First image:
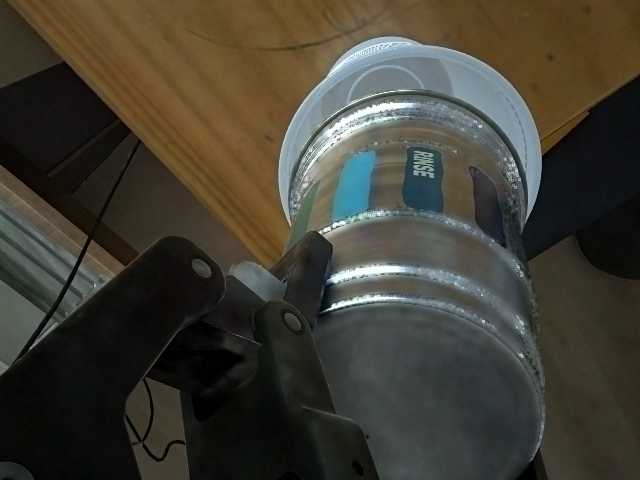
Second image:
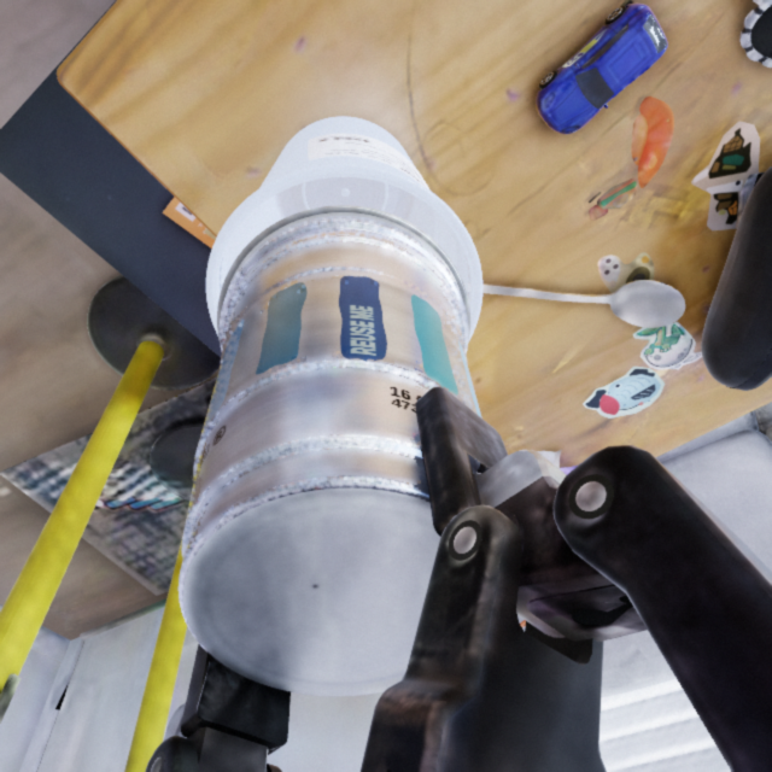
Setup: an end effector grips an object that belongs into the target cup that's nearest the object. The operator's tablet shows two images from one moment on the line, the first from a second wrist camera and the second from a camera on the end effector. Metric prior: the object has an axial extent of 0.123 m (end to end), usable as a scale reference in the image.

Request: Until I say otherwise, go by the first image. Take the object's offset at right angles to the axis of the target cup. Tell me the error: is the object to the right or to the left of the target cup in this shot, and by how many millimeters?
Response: To the left, 4 millimeters
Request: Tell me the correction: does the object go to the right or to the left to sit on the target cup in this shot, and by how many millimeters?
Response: To the right, 4 millimeters
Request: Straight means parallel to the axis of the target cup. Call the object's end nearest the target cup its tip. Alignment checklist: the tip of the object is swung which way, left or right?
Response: right
